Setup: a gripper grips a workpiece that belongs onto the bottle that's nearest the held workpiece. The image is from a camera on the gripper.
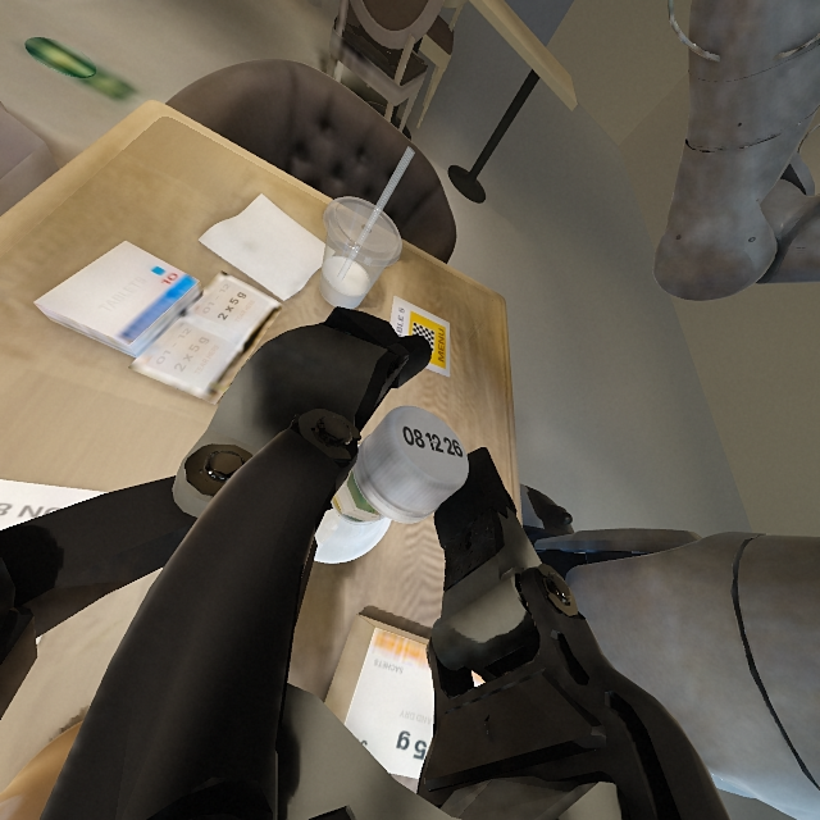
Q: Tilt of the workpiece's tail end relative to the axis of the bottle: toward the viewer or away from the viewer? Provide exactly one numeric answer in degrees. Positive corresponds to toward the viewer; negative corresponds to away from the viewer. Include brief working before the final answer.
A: Leading end at (395, 477)
20 mm back along its center line: (429, 443)
If it were straight, that would be at (425, 466)
The difference has a component of 15.4 px away from the viewer
At about 2.91 px/mm, that's 15.4 / 2.91 = 5.3 mm
Its tail end leans asin(5.3 / 20) = 15° that way, so its leading end points toward the viewer
Final answer: -15

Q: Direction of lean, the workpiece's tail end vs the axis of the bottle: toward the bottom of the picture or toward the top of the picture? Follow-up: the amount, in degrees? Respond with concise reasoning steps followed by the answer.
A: Leading end at (395, 477)
20 mm back along its center line: (429, 443)
If it were straight, that would be at (425, 466)
The difference has a component of 20.9 px toward the top of the picture
At about 3.54 px/mm, that's 20.9 / 3.54 = 5.9 mm
Its tail end leans asin(5.9 / 20) = 17° that way, so its leading end points toward the bottom of the picture
Final answer: 17° up

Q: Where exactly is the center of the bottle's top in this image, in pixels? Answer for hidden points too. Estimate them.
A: (377, 482)

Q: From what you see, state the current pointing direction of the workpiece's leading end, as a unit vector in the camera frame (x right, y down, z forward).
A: [-0.53, 0.65, 0.55]

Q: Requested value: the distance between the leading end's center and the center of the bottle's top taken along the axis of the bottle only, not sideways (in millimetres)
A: 15.4

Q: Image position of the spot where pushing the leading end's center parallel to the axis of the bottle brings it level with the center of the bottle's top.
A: (378, 484)

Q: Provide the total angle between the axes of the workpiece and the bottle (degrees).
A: 23

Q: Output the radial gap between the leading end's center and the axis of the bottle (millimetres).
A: 0.7
